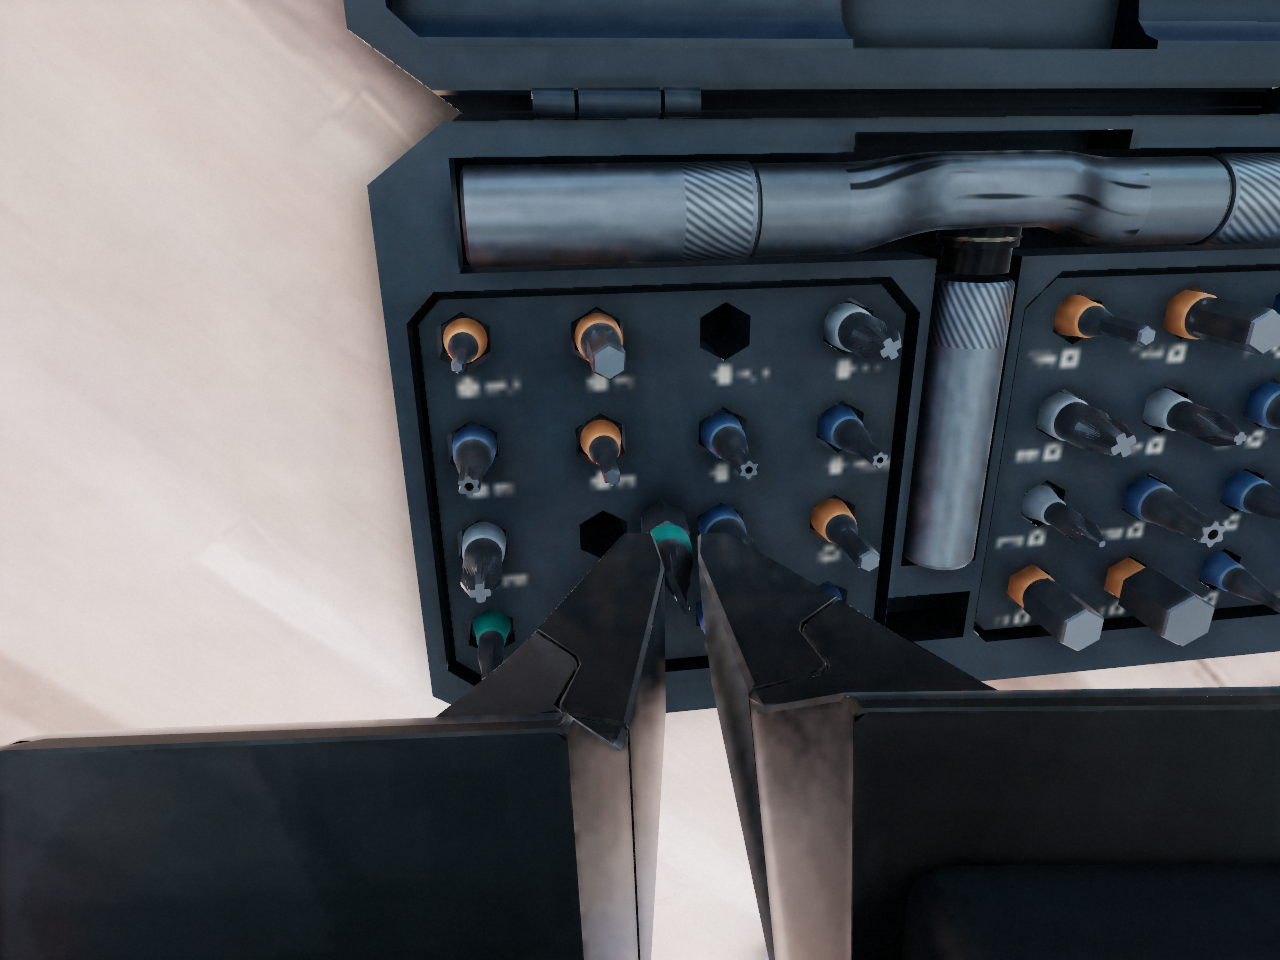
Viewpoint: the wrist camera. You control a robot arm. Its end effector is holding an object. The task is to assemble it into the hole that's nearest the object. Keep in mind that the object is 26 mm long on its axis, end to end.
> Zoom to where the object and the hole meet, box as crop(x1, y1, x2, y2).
crop(550, 390, 830, 670)
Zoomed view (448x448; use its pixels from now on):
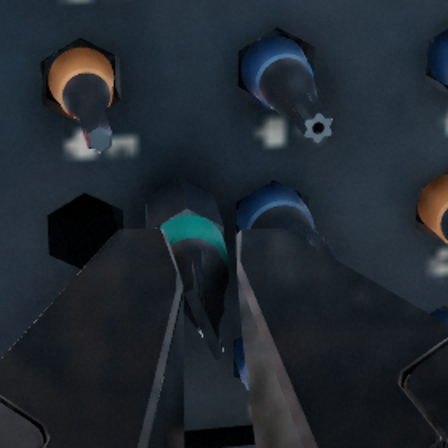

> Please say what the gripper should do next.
Swing the object's rear end 3° right and 7° farther from the camera, pivoting on its leading end. Move the object 9 mm left. Then slide it straight in.
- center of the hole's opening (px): (85,232)
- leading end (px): (179,213)
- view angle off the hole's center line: 26°
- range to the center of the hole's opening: 12.3 cm
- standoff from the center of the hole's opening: 2 mm
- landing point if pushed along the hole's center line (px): (176,206)
